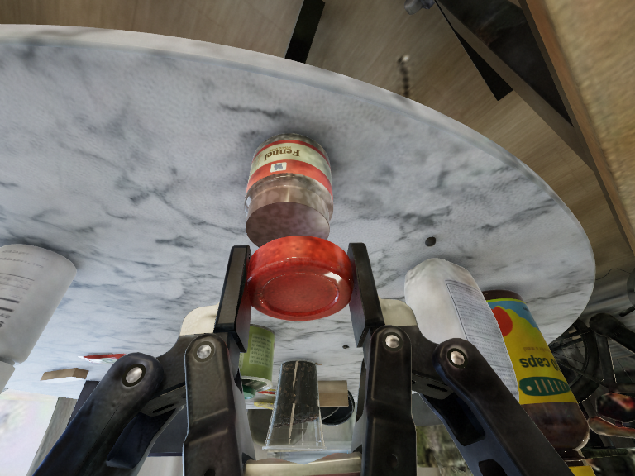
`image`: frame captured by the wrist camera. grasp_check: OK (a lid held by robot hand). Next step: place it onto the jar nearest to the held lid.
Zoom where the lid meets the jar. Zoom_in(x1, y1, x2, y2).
zoom_in(230, 130, 440, 340)
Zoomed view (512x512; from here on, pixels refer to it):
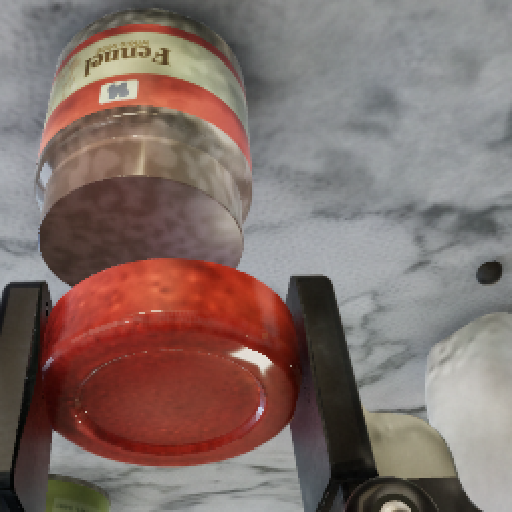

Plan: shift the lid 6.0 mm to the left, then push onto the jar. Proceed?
Not yet. Tilt the lid's back end 5° away from the viewer, pivoting on its leading end. Then make that move, and push it straight on.

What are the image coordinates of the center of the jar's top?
(142, 249)

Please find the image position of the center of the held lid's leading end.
(172, 343)

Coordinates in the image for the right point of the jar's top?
(244, 252)

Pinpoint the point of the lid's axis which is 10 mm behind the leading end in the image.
(171, 392)

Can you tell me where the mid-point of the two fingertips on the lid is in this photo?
(169, 302)

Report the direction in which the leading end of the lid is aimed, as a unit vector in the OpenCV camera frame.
[-0.04, -0.73, 0.69]

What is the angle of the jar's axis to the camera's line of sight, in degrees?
51

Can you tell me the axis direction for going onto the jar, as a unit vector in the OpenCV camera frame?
[-0.03, -0.79, 0.62]

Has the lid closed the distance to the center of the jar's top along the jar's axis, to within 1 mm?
No

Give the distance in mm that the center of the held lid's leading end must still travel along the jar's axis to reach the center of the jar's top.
21.4 mm

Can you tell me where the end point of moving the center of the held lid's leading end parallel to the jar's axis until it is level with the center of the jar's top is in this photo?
(172, 249)

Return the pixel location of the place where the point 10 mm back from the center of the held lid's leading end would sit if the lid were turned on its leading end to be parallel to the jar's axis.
(171, 394)
